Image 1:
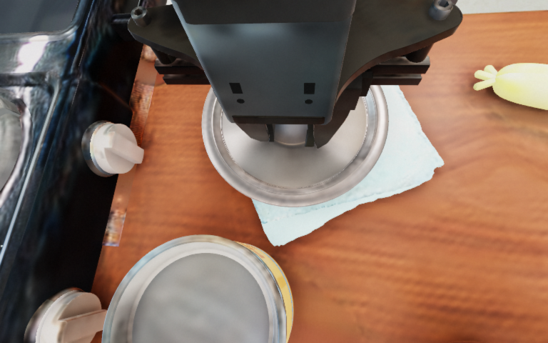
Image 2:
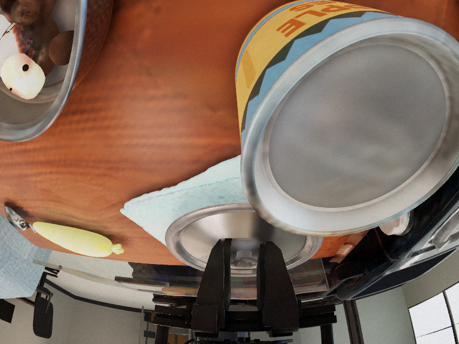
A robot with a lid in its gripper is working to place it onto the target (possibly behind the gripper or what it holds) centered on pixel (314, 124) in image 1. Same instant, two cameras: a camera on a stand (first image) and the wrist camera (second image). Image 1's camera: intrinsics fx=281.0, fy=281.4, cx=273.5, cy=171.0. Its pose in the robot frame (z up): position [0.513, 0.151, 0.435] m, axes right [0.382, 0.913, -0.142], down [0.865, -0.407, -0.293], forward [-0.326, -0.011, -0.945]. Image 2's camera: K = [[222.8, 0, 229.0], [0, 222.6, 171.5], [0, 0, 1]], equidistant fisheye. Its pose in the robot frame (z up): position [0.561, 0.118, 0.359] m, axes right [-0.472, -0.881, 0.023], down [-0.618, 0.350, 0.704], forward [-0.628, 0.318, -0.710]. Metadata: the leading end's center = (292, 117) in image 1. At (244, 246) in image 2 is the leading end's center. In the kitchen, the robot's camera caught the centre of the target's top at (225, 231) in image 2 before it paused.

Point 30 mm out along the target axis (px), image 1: (313, 96)
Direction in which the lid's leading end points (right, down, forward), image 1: [0.09, 0.28, 0.96]
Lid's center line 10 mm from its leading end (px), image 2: (244, 260)
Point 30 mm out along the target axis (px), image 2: (226, 272)
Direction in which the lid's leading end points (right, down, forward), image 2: [0.03, -0.70, 0.72]
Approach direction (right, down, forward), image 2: [-0.02, -0.70, 0.71]
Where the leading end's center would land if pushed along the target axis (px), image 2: (242, 229)
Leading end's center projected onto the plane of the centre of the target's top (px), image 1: (294, 127)

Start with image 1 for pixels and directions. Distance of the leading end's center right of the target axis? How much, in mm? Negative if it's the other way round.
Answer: -11.8

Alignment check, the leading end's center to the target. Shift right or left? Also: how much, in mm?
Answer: 11.8 mm right

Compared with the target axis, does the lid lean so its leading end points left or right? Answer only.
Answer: Left

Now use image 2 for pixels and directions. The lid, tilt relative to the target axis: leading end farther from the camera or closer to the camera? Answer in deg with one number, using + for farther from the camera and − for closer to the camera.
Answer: 0.7

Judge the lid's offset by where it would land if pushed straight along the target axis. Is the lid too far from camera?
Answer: No

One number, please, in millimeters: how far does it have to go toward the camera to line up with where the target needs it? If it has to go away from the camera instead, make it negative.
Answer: -1.9 mm
